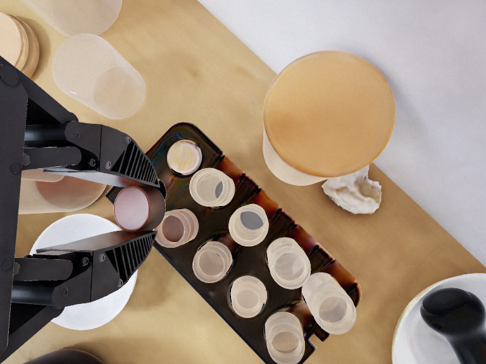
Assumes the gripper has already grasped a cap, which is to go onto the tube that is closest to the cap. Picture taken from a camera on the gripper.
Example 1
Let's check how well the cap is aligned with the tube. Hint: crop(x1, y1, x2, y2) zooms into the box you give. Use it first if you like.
crop(100, 160, 220, 280)
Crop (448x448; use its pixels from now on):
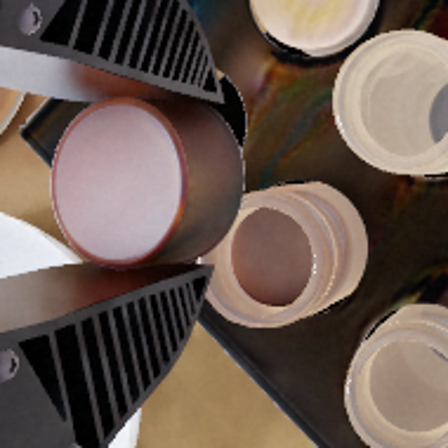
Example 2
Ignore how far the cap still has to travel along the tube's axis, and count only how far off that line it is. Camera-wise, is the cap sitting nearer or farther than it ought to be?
farther
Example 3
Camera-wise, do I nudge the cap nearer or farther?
nearer
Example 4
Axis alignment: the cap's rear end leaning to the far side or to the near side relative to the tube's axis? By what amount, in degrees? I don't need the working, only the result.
Far side, 15°
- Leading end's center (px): (174, 179)
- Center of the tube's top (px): (258, 261)
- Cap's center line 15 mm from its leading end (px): (115, 181)
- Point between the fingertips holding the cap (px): (149, 182)
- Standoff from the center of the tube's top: 15 mm
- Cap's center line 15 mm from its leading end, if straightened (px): (137, 181)
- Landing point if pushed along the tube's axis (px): (206, 177)
